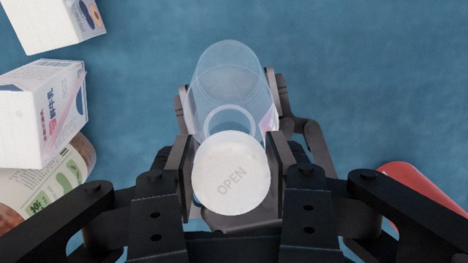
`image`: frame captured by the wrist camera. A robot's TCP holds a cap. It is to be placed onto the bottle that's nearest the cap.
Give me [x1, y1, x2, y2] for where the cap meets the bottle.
[160, 60, 320, 220]
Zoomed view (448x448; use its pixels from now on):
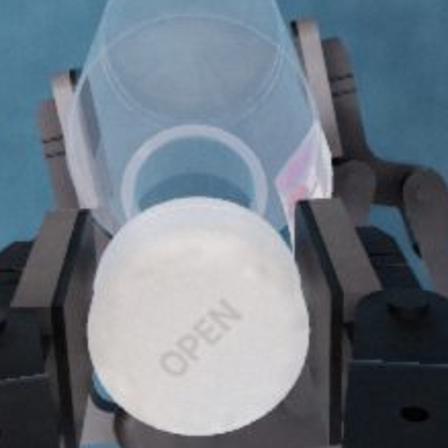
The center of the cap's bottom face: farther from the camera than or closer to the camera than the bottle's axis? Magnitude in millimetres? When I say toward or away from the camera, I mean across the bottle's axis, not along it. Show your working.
Leading end at (197, 295), bottle at (194, 196)
Gap along the axis ≈ 48.4 mm
Pushed straight on, it lands at (194, 184)
Its miss has a component of 12.6 px closer to the camera
Scale that way ≈ 4.5 px/mm
Offset = 12.6 / 4.5 = 2.8 mm
So: Closer, 2.8 mm
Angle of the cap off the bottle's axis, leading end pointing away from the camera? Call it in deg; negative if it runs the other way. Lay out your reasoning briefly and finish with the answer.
Leading end at (197, 295)
10 mm back along its center line: (198, 320)
If it were straight, that would be at (198, 327)
The difference has a component of 6.6 px closer to the camera
At about 5.77 px/mm, that's 6.6 / 5.77 = 1.1 mm
Its tail end leans asin(1.1 / 10) = 6° that way, so its leading end points farther from the camera
So: +6
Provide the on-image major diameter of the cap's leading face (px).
207 px
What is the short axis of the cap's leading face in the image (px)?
192 px
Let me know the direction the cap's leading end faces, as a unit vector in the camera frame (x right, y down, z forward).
[-0.02, -0.28, 0.96]
